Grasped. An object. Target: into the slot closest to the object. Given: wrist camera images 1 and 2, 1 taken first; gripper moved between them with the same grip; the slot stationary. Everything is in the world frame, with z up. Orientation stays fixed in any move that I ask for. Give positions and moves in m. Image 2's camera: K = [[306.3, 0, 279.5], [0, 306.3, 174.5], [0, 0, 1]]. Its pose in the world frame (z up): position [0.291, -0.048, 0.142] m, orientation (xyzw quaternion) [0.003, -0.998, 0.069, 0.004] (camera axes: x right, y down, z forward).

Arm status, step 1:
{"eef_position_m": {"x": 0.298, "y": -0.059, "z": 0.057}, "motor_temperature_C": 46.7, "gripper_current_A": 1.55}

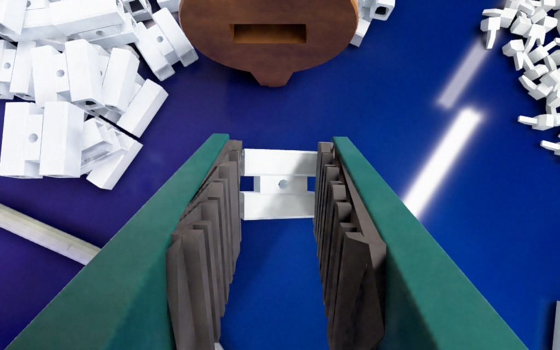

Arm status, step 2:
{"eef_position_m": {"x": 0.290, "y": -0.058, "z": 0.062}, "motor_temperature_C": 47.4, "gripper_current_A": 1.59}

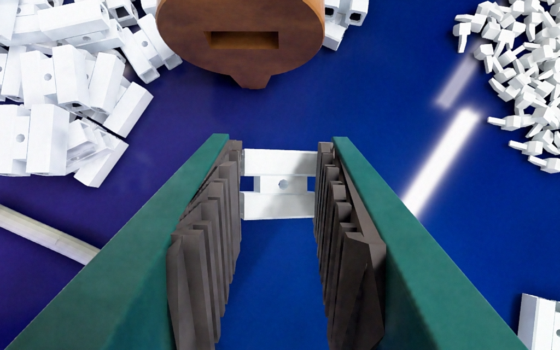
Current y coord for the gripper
-0.058

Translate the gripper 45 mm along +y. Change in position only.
{"x": 0.000, "y": 0.045, "z": 0.000}
